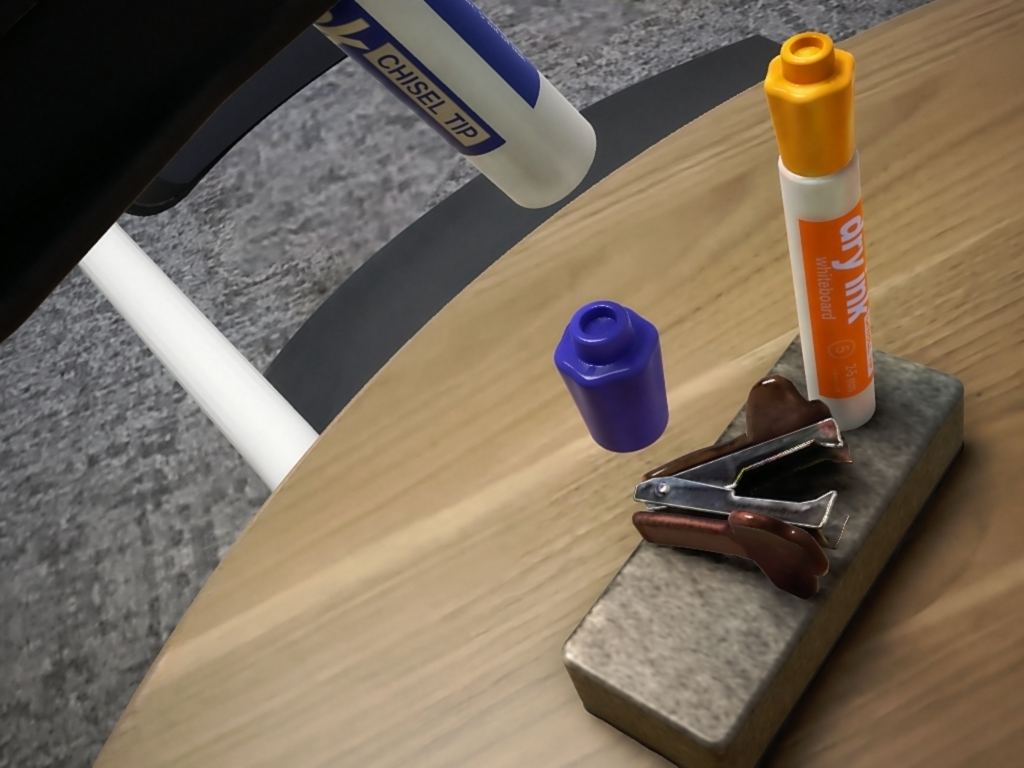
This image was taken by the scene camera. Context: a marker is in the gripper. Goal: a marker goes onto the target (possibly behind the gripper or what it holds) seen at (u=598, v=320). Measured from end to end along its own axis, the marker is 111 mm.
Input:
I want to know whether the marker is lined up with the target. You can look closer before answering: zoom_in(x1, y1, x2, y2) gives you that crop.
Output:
zoom_in(160, 0, 750, 590)
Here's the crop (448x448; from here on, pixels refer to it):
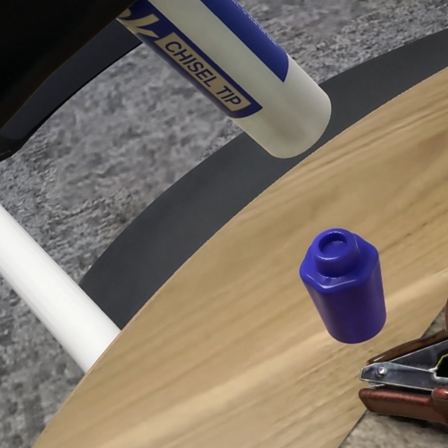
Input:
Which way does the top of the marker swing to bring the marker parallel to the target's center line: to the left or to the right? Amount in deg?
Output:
right, 22°
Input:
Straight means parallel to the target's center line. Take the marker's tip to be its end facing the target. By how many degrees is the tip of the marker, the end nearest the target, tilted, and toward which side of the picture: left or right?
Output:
22° to the right
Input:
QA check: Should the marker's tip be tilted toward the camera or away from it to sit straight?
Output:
The tip should be tilted 7° toward the camera.
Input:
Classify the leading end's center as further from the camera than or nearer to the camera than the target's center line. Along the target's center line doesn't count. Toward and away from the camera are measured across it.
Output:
further
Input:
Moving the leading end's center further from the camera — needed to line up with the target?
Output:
no
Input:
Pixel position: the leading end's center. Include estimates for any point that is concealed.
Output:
[297, 123]
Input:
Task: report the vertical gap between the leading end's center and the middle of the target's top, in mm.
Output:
30.5 mm
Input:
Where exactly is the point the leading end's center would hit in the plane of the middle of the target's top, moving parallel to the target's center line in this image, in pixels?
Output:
[327, 221]
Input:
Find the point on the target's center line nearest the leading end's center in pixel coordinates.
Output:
[302, 145]
